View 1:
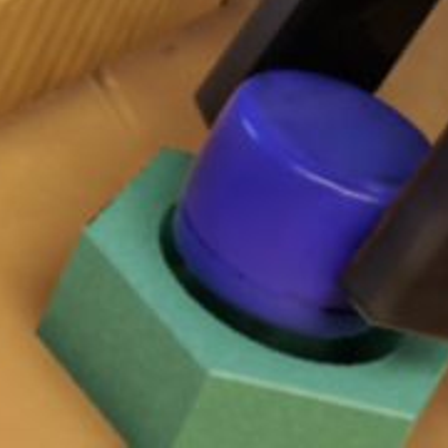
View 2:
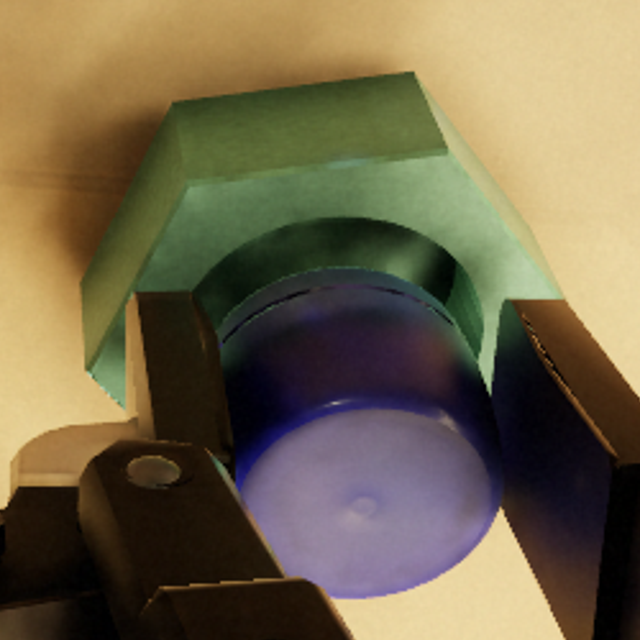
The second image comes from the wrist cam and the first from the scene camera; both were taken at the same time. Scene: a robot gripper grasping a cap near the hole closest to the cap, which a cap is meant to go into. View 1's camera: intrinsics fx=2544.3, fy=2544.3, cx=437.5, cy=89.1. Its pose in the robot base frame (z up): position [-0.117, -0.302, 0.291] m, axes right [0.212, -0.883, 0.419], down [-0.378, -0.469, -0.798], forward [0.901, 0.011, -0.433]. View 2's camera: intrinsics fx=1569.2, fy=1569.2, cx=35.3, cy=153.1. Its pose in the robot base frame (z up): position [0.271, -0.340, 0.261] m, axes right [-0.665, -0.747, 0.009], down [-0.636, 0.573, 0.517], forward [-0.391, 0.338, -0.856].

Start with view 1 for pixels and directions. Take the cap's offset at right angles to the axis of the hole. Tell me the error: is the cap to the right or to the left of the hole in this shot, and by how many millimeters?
To the left, 1.3 millimeters
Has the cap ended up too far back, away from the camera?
No
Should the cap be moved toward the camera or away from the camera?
away from the camera
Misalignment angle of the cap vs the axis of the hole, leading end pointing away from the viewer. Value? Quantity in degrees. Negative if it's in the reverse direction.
-1
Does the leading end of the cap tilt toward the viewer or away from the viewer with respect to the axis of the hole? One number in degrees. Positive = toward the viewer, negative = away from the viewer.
1
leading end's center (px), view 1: [278, 266]
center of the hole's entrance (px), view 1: [284, 275]
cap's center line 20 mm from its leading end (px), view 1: [340, 141]
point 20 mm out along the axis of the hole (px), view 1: [347, 153]
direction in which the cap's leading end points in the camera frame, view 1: [-0.41, 0.81, 0.41]
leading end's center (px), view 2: [331, 371]
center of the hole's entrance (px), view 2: [327, 345]
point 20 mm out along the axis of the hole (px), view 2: [360, 467]
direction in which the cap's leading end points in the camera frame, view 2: [0.01, -0.51, 0.86]
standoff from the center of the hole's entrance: 1.8 mm
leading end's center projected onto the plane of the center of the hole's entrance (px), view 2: [329, 361]
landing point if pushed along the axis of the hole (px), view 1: [272, 277]
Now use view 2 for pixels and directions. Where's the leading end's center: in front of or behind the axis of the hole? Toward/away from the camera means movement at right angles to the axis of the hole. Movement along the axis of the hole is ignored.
behind
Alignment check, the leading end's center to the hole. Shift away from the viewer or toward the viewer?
toward
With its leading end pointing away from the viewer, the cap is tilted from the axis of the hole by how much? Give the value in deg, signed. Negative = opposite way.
1
